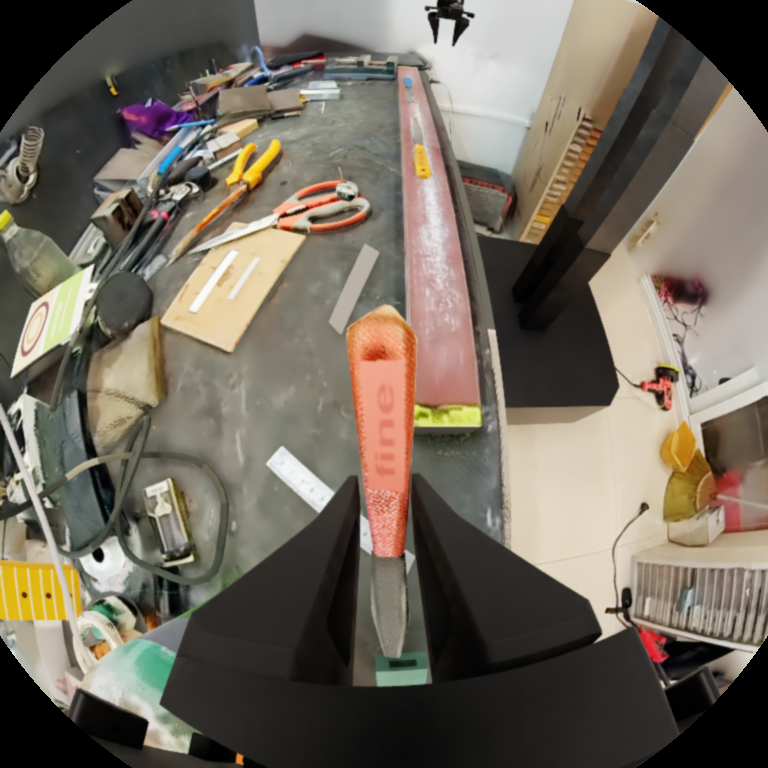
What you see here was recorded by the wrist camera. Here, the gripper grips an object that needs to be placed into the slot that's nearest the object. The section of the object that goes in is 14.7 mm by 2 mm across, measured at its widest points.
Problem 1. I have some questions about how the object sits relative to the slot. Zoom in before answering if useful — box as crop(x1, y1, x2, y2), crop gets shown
crop(340, 600, 440, 700)
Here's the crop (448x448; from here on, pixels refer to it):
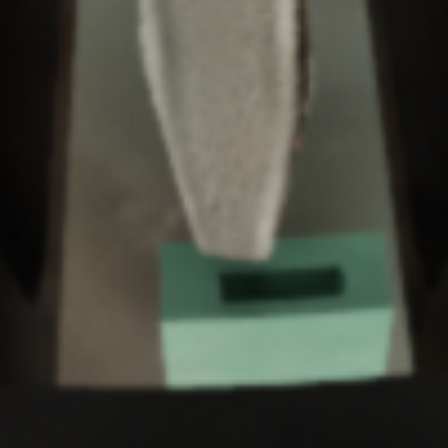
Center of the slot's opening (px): (280, 285)
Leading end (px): (233, 254)
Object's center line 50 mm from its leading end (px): (228, 65)
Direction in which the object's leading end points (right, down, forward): [0.03, 0.97, 0.25]
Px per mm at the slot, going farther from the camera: 5.6
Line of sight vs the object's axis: 26 degrees
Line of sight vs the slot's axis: 28 degrees
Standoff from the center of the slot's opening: 1.61 cm
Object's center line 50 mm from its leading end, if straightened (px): (228, 43)
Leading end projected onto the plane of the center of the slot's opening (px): (234, 305)
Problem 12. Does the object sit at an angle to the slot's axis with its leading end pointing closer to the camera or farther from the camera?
Farther
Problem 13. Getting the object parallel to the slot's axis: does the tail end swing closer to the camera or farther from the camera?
Farther
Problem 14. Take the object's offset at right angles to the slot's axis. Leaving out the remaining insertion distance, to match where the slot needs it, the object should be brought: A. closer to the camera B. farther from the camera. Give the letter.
B
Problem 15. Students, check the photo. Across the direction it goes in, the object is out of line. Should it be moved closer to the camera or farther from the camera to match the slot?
Farther
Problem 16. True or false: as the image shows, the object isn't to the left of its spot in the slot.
False
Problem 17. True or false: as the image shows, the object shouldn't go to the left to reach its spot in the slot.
True
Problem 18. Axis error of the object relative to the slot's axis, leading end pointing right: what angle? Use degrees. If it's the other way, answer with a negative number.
0
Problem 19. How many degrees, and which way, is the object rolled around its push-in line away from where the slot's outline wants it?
13° clockwise.
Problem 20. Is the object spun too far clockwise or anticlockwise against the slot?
clockwise
